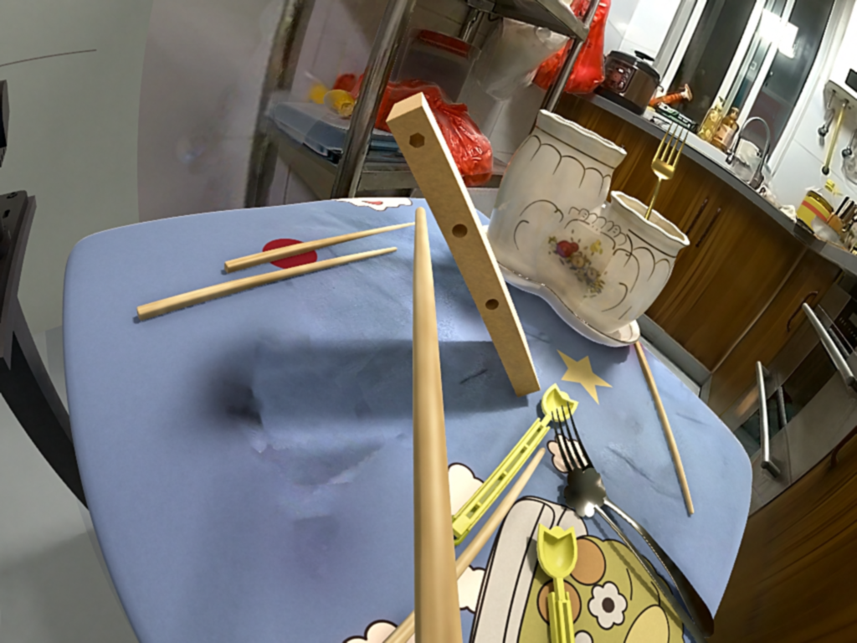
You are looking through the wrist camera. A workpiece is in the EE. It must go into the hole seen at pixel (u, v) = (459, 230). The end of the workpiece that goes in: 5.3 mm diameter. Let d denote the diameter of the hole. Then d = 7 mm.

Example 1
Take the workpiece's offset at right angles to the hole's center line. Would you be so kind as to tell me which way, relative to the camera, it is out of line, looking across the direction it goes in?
Toward the camera
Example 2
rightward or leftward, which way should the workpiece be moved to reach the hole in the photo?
rightward
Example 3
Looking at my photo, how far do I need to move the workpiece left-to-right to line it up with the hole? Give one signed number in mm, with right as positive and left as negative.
+15.6 mm
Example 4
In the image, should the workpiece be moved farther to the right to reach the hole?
Yes
